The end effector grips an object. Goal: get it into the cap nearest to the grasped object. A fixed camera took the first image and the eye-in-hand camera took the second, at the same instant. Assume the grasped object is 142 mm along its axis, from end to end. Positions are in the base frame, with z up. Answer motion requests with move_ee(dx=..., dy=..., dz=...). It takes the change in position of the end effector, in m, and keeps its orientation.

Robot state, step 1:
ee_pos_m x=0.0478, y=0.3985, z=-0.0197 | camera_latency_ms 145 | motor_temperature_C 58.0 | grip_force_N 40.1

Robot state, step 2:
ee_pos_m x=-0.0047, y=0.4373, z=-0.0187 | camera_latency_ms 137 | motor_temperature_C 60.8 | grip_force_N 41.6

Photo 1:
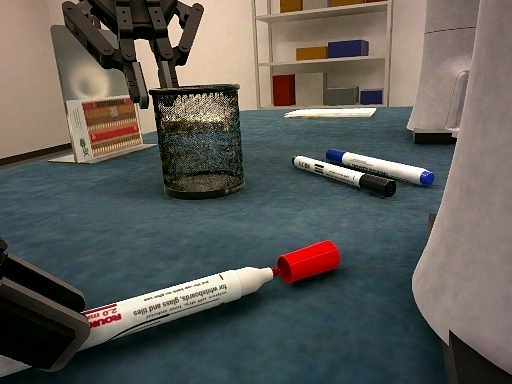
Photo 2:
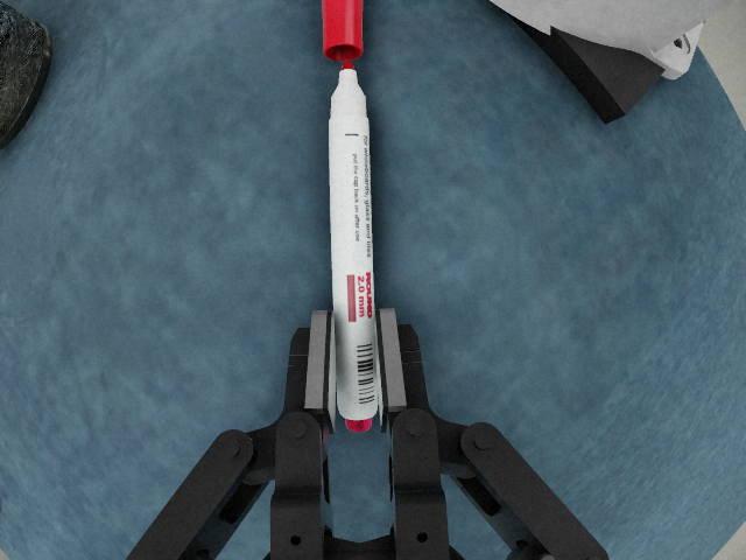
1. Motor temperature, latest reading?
60.8 C
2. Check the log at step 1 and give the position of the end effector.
x=0.0478, y=0.3985, z=-0.0197
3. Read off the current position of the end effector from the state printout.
x=-0.0047, y=0.4373, z=-0.0187
